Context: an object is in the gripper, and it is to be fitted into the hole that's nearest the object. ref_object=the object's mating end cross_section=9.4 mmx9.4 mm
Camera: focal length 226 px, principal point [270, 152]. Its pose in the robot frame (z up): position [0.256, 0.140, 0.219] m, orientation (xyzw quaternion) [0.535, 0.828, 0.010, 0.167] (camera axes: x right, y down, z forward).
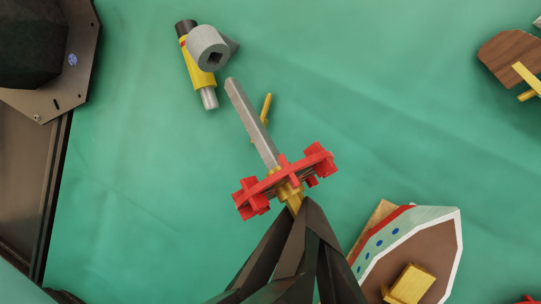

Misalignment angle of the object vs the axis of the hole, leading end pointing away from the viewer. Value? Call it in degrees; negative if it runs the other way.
4
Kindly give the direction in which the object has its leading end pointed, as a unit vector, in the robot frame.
[-0.49, -0.82, -0.31]
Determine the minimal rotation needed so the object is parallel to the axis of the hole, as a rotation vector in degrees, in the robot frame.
[-5, 2, 4]
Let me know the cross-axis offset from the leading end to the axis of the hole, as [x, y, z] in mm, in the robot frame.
[-0.8, 0.0, 1.6]
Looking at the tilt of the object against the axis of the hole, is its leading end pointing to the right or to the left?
Right
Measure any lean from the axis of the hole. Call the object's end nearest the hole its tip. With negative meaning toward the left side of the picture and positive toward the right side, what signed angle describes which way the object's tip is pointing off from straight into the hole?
+5°
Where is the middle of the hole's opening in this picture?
[214, 58]
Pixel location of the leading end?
[229, 79]
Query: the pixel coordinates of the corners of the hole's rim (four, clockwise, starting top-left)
[211, 51], [223, 53], [217, 65], [205, 64]
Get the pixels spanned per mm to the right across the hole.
1.3
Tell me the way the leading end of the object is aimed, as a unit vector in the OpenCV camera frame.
[-0.46, -0.84, 0.29]
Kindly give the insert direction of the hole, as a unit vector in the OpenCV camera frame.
[-0.55, -0.80, 0.22]
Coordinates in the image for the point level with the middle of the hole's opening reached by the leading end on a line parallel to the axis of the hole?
[215, 60]
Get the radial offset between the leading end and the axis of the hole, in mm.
1.8 mm
